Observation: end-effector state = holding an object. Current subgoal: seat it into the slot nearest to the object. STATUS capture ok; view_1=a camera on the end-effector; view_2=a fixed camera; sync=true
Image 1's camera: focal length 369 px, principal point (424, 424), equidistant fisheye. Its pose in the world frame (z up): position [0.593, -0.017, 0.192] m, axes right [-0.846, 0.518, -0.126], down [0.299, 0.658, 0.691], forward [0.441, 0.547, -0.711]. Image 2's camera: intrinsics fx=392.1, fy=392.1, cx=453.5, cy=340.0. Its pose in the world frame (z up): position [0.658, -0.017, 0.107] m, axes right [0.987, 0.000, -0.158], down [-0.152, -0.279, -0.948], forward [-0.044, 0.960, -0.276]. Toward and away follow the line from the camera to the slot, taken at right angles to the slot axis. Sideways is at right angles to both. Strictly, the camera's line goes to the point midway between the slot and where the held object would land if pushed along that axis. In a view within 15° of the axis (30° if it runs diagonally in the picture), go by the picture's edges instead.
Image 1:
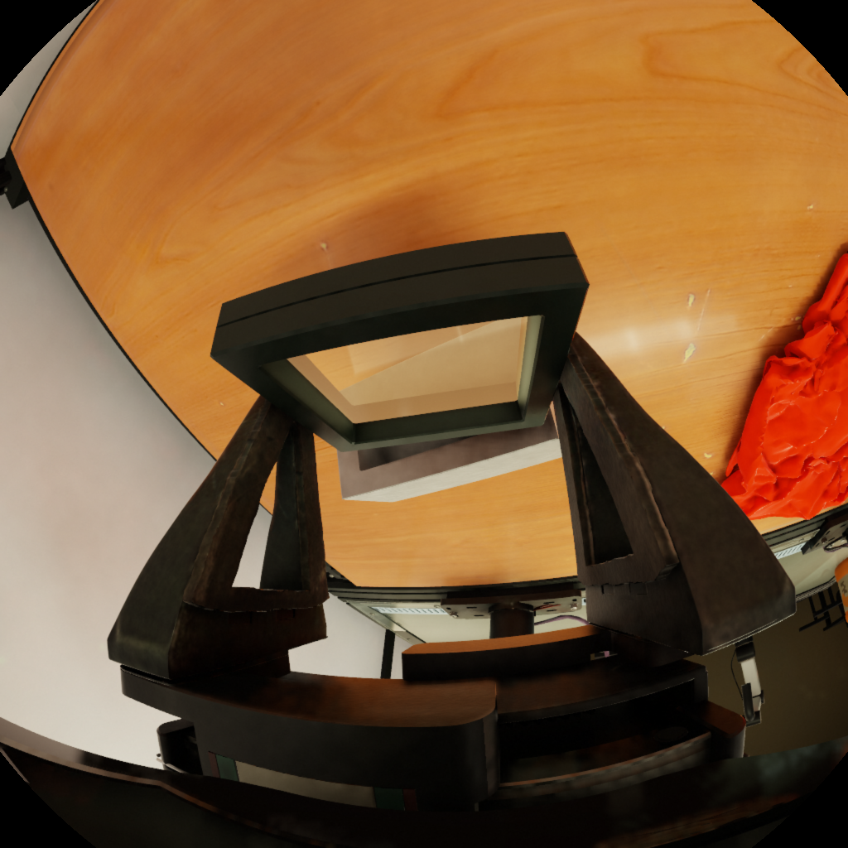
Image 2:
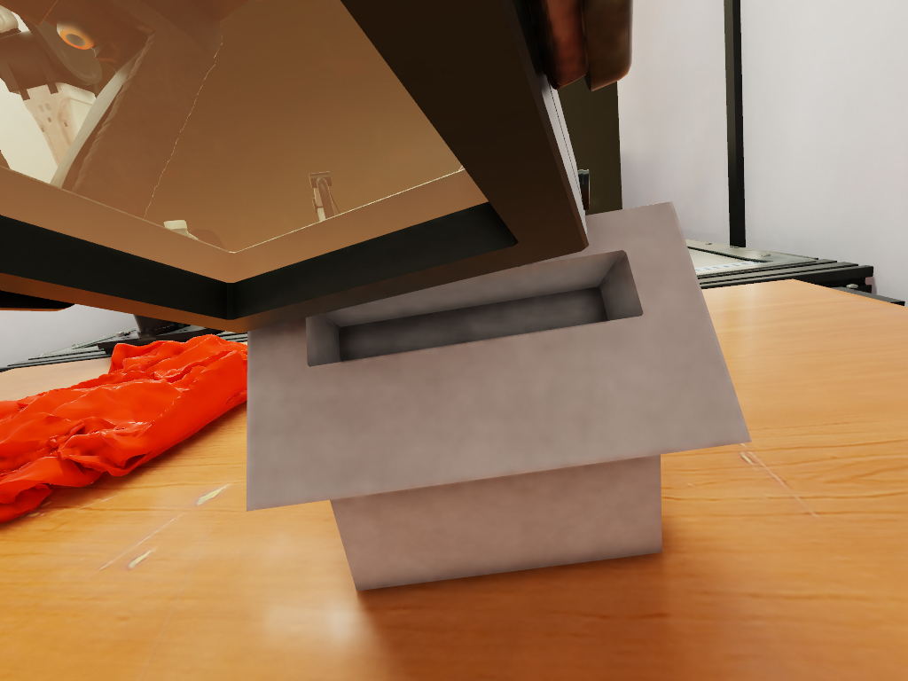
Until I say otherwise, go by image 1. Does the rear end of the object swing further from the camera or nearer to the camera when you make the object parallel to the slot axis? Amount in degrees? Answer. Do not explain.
further, 16°
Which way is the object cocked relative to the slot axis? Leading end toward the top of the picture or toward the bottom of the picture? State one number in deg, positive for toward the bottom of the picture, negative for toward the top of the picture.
14
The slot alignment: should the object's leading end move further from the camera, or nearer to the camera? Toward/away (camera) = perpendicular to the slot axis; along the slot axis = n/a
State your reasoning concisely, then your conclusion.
Image 1: leading end at (437, 421), slot at (426, 432)
Image 2: leading end at (377, 264), slot at (467, 308)
Let g be the gap along the axis, d the offset away from image 1's camera, and s the offset downward in image 1
s ≈ -5.2 mm
In image 1 it looks -2.4 mm out along the axis: 0.53 g + 0.85 d + 0.03 s = -2.4
In image 2 it looks 9.9 mm out along the axis: 0.34 g - 0.54 d + 0.77 s = 9.9
Solving: g = 18.4 mm, d = -14.1 mm
Final answer: further
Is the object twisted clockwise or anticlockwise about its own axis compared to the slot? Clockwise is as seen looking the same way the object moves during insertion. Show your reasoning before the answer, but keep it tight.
Across its leading end, its midline runs from (340, 434) to (540, 407)
Matched to the slot, that would run from (340, 441) to (538, 400)
So it's rolled about 4° clockwise
Final answer: clockwise
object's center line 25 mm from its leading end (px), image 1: (424, 390)
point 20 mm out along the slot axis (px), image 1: (397, 421)
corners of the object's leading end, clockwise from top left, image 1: (340, 416), (536, 388), (543, 426), (340, 452)
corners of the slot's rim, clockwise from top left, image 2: (305, 301), (625, 249), (644, 315), (307, 367)
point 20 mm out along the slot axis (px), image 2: (461, 267)
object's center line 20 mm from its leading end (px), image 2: (284, 214)
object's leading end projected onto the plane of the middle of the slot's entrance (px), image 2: (399, 301)
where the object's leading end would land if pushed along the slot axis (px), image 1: (460, 431)
